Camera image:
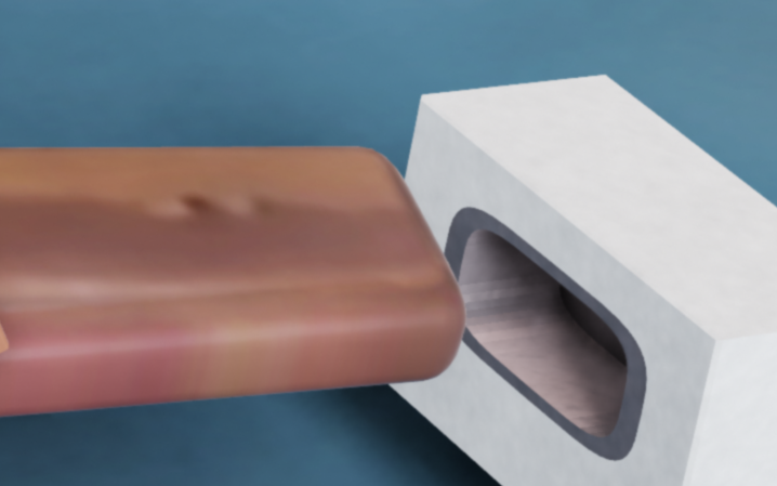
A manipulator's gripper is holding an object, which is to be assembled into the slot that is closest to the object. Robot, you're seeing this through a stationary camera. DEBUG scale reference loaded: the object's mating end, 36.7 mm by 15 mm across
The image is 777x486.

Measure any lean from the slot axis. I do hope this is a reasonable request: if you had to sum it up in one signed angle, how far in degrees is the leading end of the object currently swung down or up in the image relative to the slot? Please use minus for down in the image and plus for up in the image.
-5°
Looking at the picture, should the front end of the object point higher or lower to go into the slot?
higher
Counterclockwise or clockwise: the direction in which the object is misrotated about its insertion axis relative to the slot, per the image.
clockwise
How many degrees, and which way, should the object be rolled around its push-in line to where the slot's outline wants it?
11° counterclockwise.
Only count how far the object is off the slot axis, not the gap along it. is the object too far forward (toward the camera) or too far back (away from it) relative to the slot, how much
too far forward, 15.1 mm
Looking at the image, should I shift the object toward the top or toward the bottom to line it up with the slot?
Shift it toward the bottom of the image.
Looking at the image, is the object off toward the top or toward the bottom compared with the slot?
It's off toward the top of the image.
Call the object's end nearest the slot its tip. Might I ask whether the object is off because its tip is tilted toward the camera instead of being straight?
Yes
